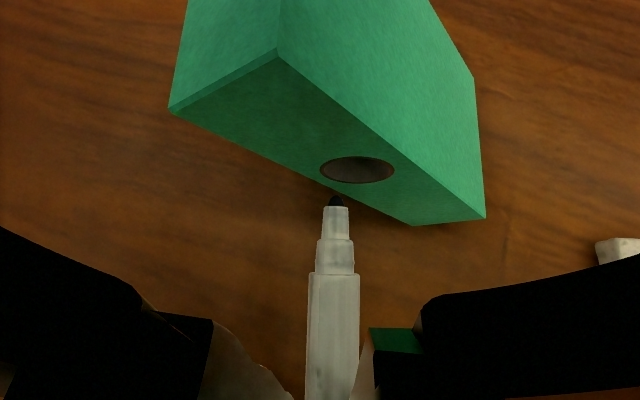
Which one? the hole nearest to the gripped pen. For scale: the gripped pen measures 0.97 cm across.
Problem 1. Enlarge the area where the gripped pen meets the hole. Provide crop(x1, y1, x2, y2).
crop(150, 90, 460, 400)
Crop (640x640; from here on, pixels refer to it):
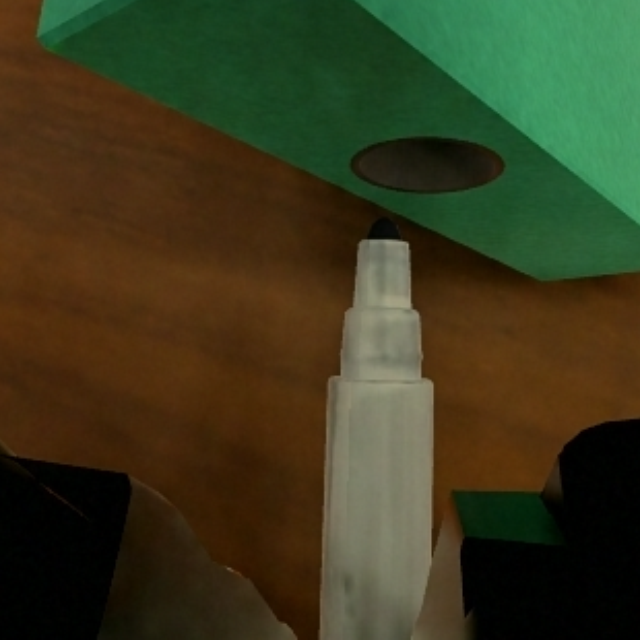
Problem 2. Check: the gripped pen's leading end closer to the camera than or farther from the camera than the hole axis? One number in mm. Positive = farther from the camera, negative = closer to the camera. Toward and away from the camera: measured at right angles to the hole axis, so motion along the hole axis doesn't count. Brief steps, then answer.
Leading end at [384, 217], hole at [426, 167]
Gap along the axis ≈ 3.9 mm
Pushed straight in, it lands at [385, 179]
Its miss has a component of 12.5 px farther from the camera
Scale that way ≈ 3.79 px/mm
Offset = 12.5 / 3.79 = 3.3 mm
Final answer: +3.3
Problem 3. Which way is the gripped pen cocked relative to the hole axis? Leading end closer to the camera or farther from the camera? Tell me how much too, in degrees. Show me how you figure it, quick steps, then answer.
If it were straight, the gripped pen would be seen about 73° from end-on
It's seen about 81° from end-on
Its rear end leans 81 - 73 = 8° farther from the camera, so its leading end points closer to the camera
Final answer: Closer, 8°
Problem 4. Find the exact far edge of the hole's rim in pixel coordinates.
[424, 190]
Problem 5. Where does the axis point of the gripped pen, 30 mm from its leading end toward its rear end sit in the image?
[376, 549]
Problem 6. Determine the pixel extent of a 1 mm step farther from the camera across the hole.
4.0
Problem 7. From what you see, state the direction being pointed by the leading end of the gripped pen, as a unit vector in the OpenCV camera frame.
[0.03, -0.99, 0.15]
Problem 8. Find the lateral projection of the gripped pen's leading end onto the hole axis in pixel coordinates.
[425, 208]
